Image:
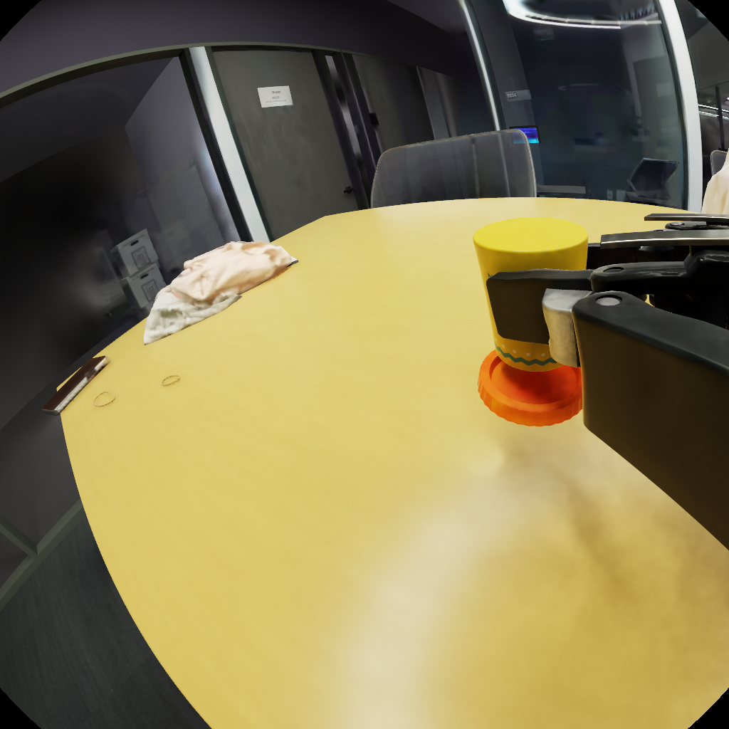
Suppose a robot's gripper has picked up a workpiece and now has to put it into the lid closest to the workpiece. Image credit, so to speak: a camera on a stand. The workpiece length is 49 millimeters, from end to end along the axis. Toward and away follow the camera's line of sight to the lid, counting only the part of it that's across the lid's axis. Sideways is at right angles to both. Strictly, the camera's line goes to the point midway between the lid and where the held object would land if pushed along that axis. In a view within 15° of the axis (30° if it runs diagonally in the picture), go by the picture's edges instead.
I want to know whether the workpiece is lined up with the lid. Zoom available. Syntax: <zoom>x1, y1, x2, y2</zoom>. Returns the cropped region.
<zoom>360, 210, 640, 490</zoom>
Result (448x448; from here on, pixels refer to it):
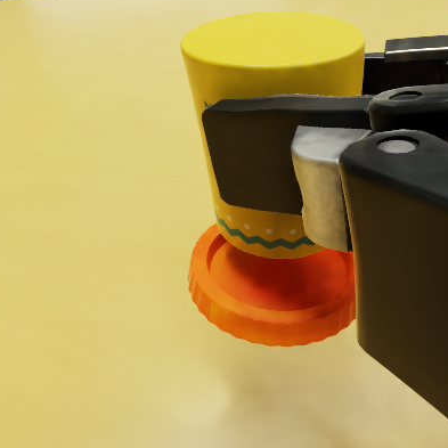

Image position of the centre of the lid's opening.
[280, 257]

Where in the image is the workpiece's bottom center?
[279, 217]

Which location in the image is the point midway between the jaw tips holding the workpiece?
[271, 121]

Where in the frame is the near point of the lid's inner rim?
[275, 309]

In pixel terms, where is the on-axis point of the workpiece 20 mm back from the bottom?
[279, 149]

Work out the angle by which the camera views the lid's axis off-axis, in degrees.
52

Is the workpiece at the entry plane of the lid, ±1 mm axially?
No

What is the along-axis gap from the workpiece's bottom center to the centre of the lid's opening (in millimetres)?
7.6

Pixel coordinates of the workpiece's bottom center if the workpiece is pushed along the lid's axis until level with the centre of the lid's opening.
[278, 241]

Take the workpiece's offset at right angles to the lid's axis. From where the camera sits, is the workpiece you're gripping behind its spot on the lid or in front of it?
Behind

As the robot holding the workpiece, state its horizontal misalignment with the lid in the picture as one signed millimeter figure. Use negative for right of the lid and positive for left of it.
+0.6 mm

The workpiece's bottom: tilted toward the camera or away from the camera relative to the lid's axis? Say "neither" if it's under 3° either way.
neither

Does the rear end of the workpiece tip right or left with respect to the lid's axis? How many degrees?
1° left
